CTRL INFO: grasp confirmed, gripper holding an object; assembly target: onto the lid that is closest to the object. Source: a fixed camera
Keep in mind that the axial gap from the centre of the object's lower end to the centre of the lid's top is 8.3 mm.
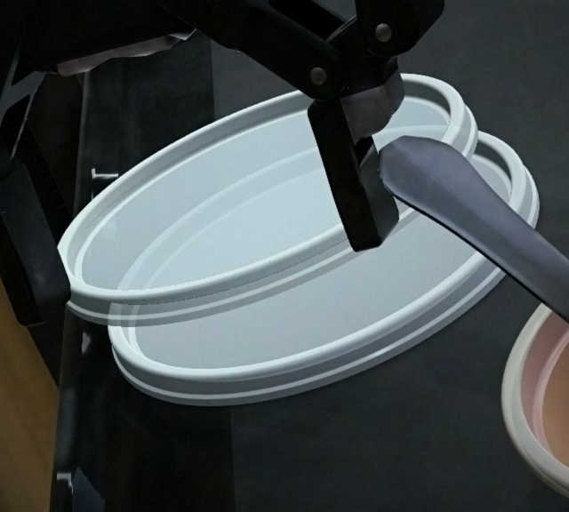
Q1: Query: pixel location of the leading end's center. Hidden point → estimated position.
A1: (266, 204)
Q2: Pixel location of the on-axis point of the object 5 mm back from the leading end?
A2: (259, 188)
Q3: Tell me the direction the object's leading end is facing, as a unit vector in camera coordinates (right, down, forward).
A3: [0.38, 0.85, 0.37]
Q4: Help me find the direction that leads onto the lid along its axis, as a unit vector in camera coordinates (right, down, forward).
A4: [0.38, 0.82, 0.42]
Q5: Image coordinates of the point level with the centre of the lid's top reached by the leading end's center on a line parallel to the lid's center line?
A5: (277, 230)
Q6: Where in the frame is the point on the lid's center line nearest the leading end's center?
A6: (299, 216)
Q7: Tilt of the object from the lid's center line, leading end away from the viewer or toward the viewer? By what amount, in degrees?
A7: 4° toward
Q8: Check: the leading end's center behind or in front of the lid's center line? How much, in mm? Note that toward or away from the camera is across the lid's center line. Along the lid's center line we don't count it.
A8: 15.5 mm behind
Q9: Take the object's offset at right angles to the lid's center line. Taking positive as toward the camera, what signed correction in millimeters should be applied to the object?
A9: +15.5 mm
